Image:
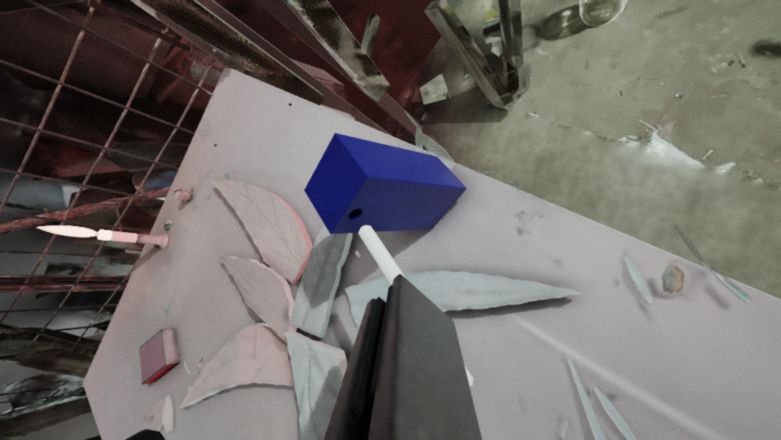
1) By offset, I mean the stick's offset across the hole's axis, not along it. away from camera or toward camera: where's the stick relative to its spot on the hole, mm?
toward camera, 2 mm

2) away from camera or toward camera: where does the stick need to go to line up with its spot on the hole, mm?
away from camera, 2 mm

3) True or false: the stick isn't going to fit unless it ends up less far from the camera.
False
